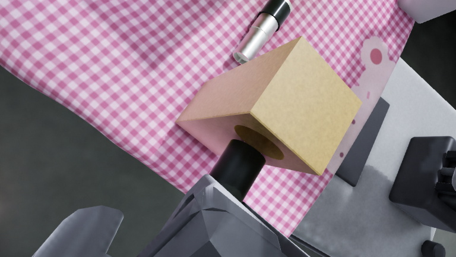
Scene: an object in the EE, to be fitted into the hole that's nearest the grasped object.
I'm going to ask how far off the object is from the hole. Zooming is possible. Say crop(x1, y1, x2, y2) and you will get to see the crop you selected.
crop(210, 100, 310, 200)
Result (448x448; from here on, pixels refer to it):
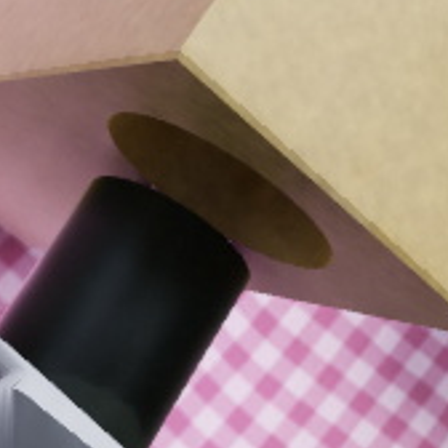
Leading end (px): (168, 233)
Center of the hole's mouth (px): (216, 192)
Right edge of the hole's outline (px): (328, 265)
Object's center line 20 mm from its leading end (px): (75, 380)
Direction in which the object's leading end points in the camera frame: [0.53, -0.77, 0.35]
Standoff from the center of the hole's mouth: 2 mm
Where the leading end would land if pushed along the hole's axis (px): (177, 219)
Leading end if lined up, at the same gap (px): (206, 208)

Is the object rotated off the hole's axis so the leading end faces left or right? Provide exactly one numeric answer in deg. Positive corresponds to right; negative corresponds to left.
-1

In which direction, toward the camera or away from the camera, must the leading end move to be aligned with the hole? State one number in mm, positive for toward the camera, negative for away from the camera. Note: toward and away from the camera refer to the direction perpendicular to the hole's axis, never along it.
18

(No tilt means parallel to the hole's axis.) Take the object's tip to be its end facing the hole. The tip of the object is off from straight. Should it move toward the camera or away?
toward
